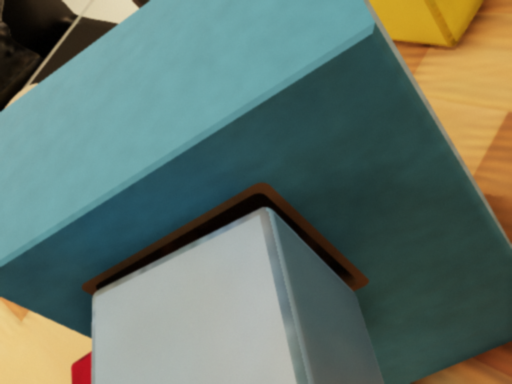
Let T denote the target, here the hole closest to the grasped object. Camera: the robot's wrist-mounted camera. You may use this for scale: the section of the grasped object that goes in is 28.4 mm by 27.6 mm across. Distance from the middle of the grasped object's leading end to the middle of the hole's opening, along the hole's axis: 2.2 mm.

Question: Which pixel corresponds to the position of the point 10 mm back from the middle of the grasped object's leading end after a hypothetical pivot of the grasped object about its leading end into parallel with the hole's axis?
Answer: (241, 353)
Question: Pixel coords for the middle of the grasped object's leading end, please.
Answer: (231, 289)
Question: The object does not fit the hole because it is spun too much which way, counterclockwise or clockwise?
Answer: clockwise
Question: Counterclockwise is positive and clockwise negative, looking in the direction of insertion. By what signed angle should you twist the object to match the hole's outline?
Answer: +3°
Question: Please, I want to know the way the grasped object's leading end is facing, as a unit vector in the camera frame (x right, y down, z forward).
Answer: [-0.16, -0.74, 0.65]
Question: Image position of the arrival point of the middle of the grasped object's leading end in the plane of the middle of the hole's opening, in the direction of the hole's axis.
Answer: (229, 277)
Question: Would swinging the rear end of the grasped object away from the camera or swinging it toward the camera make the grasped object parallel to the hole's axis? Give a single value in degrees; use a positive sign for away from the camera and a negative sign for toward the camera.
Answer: -1
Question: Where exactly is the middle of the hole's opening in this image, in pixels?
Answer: (234, 284)
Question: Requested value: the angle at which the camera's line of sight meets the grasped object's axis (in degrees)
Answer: 58°
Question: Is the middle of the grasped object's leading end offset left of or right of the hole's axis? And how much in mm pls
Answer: left, 0.5 mm
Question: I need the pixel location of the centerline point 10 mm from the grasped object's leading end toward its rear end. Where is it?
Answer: (241, 354)
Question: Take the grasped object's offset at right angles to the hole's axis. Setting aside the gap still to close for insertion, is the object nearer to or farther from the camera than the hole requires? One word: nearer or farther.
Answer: nearer
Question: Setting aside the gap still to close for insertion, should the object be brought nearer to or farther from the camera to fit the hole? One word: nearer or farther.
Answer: farther
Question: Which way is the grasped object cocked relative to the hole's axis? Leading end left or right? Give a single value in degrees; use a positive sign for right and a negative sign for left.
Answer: 0
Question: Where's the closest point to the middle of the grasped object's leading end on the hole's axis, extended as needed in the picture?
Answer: (236, 297)
